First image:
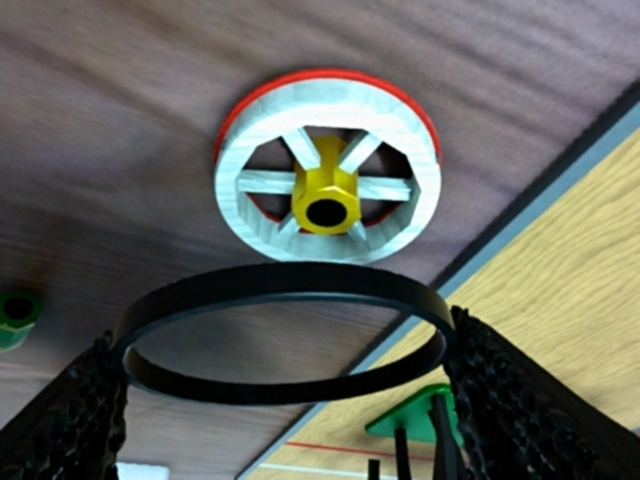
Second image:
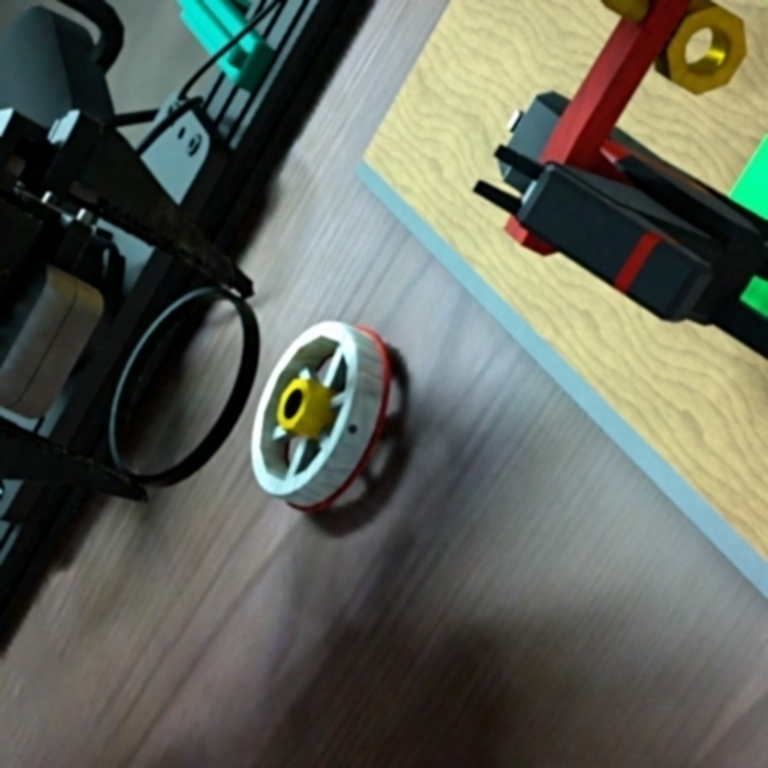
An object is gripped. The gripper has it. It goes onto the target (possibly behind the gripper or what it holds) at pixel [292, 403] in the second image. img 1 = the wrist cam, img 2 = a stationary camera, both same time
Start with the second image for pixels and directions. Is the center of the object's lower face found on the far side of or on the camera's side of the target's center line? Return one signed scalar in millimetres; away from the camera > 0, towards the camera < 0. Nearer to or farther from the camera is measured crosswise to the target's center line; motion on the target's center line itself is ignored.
-1.6
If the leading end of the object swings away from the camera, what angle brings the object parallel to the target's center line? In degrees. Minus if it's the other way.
-6.4
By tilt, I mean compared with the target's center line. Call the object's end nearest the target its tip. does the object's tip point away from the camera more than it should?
yes
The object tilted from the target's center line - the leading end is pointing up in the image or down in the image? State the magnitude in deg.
down, 5.3°
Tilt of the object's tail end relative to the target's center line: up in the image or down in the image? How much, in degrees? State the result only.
up, 5.3°
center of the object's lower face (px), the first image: (289, 342)
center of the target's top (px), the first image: (326, 213)
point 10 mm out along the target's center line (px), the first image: (326, 239)
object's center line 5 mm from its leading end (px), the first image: (289, 364)
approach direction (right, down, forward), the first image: [0.02, -0.76, 0.65]
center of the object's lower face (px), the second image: (189, 389)
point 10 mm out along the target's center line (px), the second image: (269, 394)
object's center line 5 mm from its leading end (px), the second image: (178, 384)
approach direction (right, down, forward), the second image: [0.80, 0.32, 0.51]
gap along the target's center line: 39.8 mm
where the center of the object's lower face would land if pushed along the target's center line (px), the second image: (286, 426)
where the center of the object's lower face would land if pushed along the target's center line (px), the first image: (297, 215)
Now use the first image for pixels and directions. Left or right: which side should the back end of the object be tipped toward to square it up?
Left
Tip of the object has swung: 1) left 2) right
1
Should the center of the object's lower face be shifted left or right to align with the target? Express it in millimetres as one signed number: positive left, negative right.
-8.2
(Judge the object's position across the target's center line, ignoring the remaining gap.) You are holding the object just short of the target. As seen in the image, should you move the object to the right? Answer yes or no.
Yes
